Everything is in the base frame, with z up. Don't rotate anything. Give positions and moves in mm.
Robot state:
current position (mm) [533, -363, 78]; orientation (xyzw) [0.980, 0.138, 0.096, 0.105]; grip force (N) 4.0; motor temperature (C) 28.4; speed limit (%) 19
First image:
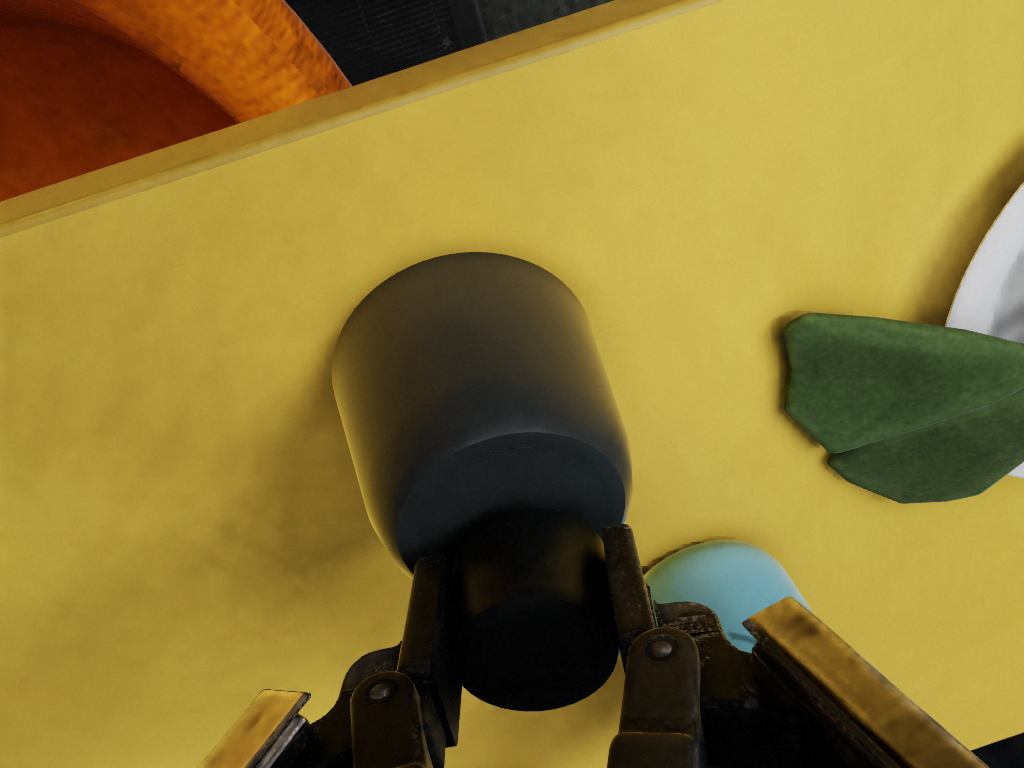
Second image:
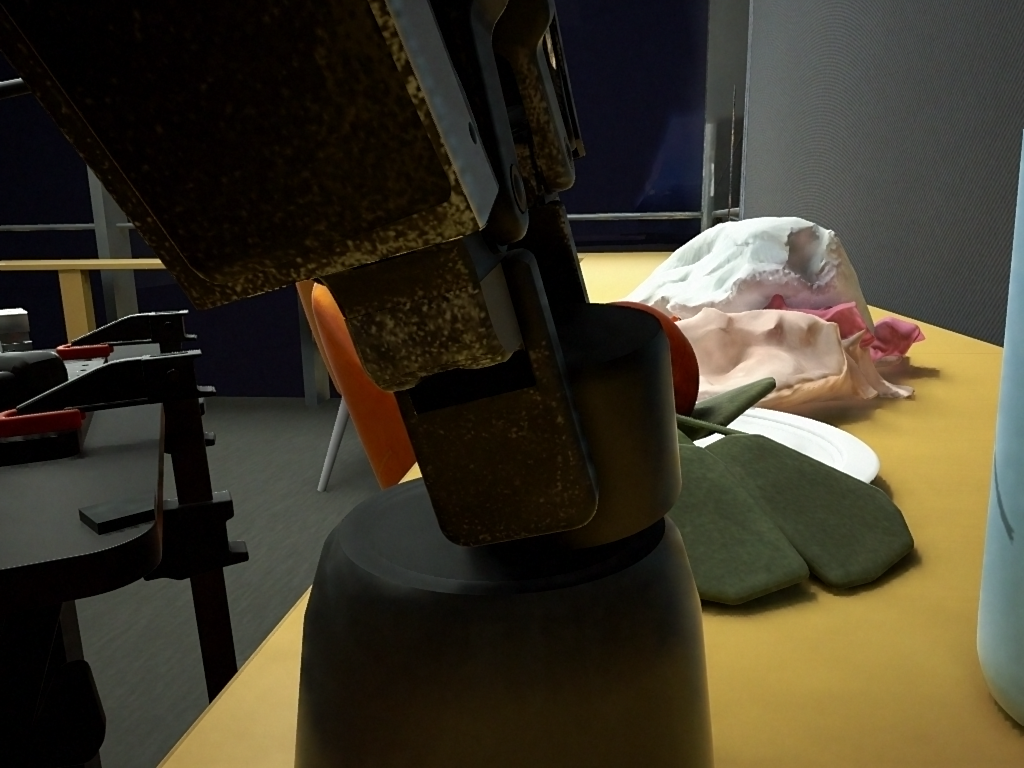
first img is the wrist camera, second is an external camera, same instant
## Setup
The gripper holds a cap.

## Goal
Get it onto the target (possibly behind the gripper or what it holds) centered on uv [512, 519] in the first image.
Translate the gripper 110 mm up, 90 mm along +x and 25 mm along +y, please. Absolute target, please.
[623, -338, 188]
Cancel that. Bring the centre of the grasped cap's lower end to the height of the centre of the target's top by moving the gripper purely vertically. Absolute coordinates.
[533, -363, 72]
